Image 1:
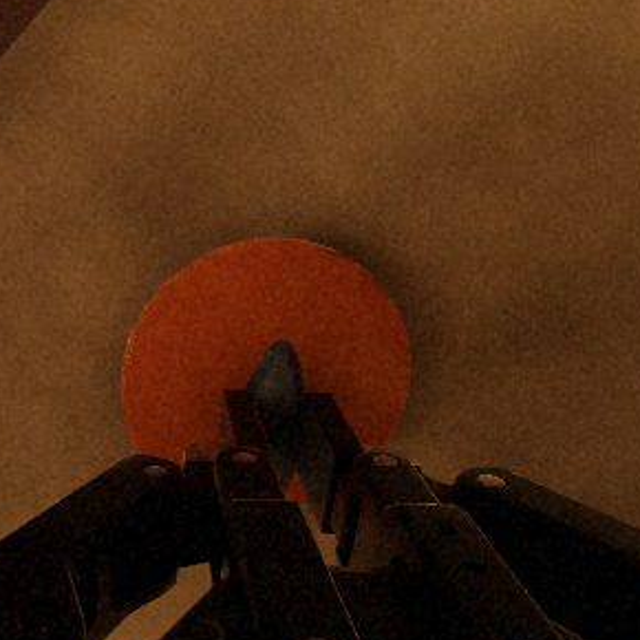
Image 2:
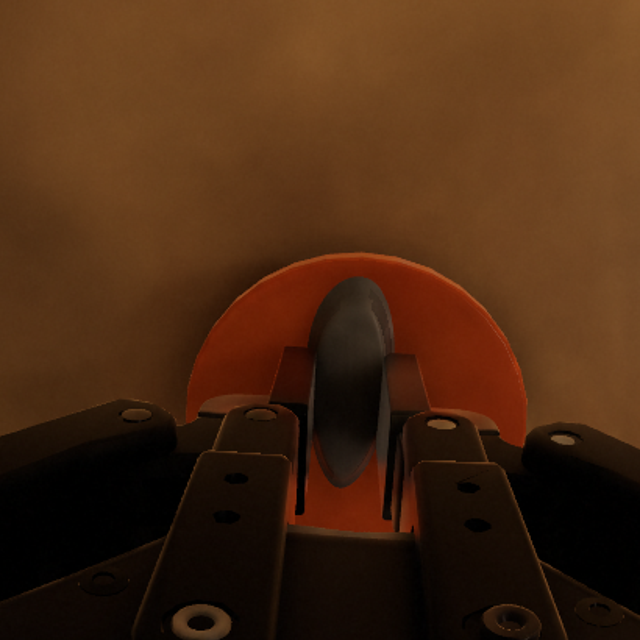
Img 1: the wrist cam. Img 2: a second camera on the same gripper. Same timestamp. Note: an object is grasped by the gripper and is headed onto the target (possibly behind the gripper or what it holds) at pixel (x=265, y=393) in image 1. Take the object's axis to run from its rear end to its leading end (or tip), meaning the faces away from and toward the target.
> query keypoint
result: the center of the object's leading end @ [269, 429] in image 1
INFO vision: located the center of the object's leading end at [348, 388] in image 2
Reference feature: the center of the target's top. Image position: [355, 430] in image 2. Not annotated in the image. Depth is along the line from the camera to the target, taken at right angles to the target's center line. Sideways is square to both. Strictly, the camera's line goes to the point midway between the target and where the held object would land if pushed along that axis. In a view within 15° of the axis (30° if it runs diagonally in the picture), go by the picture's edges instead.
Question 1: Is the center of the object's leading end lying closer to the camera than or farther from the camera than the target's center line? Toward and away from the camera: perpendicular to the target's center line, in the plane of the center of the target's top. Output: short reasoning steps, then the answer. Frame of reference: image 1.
Image 1: leading end at [269, 429], target at [265, 393]
Image 2: leading end at [348, 388], target at [355, 430]
Let g be the gap along the axis, d the offset away from image 1's camera, and s the offset to the right in image 1
s ≈ -3.0 mm
In image 1 it looks 9.4 mm out along the axis: 0.4 g + 0.92 d + 0.02 s = 9.4
In image 2 it looks -9.0 mm out along the axis: 0.41 g - 0.81 d + 0.41 s = -9.0
Solving: g = 0.7 mm, d = 10.0 mm
Final answer: farther

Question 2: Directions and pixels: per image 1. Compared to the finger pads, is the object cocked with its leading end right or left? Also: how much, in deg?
Can't tell exactly from this view: somewhere between 25° left and 10° right. I'd look again from closer, or from another side.

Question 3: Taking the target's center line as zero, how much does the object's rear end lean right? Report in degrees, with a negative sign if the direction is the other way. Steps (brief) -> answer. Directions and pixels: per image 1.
Leading end at [269, 429]
10 mm back along its center line: [275, 444]
If it were straight, that would be at [276, 444]
The difference has a component of 0.0 px right
At about 3.9 px/mm, that's 0.0 / 3.9 = 0.0 mm
Its rear end leans asin(0.0 / 10) = 0° that way
Final answer: 0

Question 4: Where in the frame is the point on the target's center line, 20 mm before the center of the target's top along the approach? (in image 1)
[279, 422]

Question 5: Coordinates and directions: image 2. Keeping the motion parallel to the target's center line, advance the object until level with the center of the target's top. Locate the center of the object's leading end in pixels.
[349, 387]

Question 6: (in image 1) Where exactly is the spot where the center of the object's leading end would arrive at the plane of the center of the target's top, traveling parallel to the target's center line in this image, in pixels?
[268, 428]
